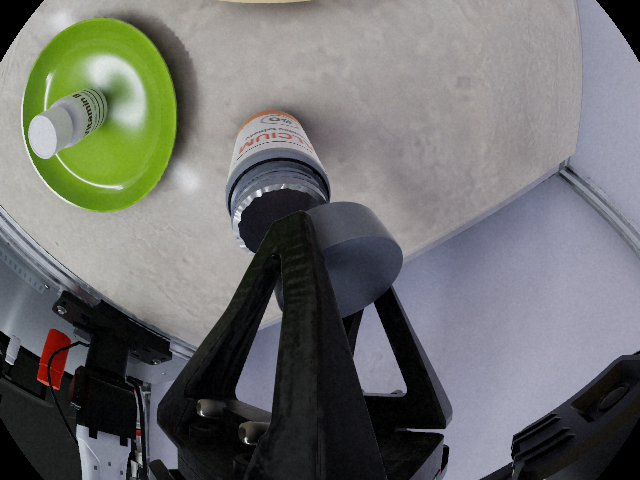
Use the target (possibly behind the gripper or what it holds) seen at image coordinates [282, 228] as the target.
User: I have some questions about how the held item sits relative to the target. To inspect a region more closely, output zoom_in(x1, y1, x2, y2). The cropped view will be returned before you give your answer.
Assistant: zoom_in(120, 60, 430, 370)
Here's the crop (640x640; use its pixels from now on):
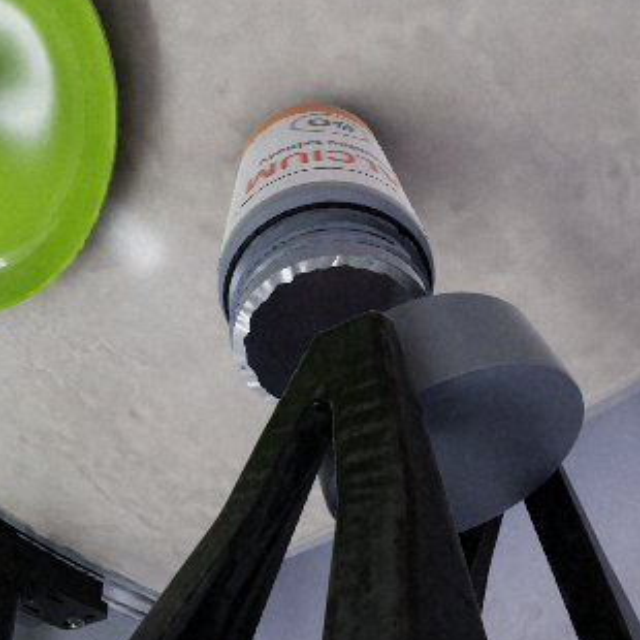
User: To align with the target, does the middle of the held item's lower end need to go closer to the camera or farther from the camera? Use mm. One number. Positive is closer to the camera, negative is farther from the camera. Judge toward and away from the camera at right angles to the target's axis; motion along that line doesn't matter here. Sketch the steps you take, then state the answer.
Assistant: Leading end at [428, 398], target at [336, 347]
Gap along the axis ≈ 10.4 mm
Pushed straight on, it lands at [416, 363]
Its miss has a component of 35.7 px farther from the camera
Scale that way ≈ 3.75 px/mm
Offset = 35.7 / 3.75 = 9.5 mm
Answer: 9.5
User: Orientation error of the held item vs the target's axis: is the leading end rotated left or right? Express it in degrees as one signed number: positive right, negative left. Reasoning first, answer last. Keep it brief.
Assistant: Leading end at [428, 398]
10 mm back along its center line: [447, 436]
If it were straight, that would be at [441, 436]
The difference has a component of 6.5 px right
At about 5.5 px/mm, that's 6.5 / 5.5 = 1.2 mm
Its rear end leans asin(1.2 / 10) = 7° that way, so its leading end points left
Answer: -7
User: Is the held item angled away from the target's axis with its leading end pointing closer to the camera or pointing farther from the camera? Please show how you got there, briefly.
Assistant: Leading end at [428, 398]
10 mm back along its center line: [447, 436]
If it were straight, that would be at [441, 436]
The difference has a component of 1.7 px farther from the camera
At about 3.45 px/mm, that's 1.7 / 3.45 = 0.5 mm
Its rear end leans asin(0.5 / 10) = 3° that way, so its leading end points closer to the camera
Answer: closer
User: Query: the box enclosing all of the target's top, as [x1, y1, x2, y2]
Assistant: [231, 255, 437, 419]
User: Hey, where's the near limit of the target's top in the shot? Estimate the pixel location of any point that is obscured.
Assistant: [309, 258]
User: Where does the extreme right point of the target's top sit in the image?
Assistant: [437, 321]
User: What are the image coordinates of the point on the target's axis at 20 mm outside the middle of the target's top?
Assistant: [348, 421]
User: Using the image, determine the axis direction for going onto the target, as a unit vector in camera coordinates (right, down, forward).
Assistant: [-0.21, -0.66, 0.72]
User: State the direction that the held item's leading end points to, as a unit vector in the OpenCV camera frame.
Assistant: [-0.33, -0.66, 0.68]
